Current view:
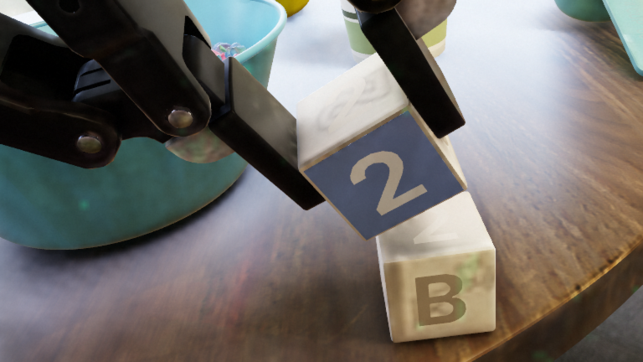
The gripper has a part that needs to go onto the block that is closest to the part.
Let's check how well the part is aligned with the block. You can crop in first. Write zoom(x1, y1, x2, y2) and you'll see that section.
zoom(230, 20, 550, 340)
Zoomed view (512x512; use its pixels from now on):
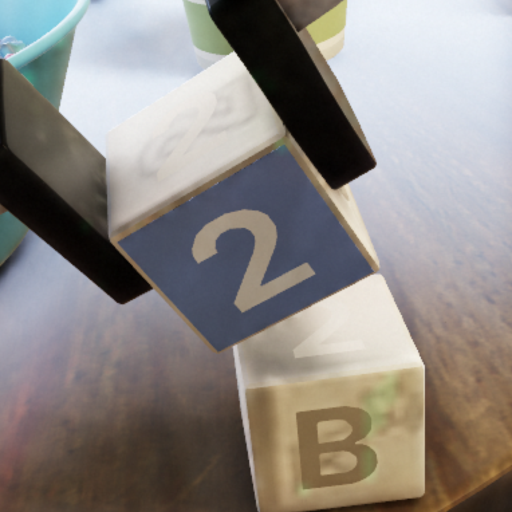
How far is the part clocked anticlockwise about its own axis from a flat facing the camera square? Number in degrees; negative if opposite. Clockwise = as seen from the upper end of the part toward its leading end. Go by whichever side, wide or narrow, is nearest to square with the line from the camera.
-15
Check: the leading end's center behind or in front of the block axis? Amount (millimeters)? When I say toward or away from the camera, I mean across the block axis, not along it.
1.9 mm in front
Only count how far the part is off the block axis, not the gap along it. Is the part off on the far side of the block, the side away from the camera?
No
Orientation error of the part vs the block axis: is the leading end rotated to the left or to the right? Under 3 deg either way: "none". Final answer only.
Right
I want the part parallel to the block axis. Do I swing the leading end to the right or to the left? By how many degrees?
25 deg left
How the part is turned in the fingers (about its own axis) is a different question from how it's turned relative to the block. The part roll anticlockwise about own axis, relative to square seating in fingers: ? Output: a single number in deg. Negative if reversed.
0
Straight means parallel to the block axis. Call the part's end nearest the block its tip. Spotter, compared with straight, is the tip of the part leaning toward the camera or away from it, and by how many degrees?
Away from the camera, 13°
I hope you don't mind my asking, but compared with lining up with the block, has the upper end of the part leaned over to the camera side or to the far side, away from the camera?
Camera side
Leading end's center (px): (281, 256)
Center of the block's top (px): (317, 325)
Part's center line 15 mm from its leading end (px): (234, 196)
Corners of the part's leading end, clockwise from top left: (197, 243), (341, 162), (384, 272), (215, 359)
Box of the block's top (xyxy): [225, 270, 427, 389]
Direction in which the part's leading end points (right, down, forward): [0.57, 0.62, 0.54]
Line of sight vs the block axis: 55 deg
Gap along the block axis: 15.6 mm
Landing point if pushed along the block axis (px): (288, 333)
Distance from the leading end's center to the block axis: 5.5 mm
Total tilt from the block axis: 28 deg
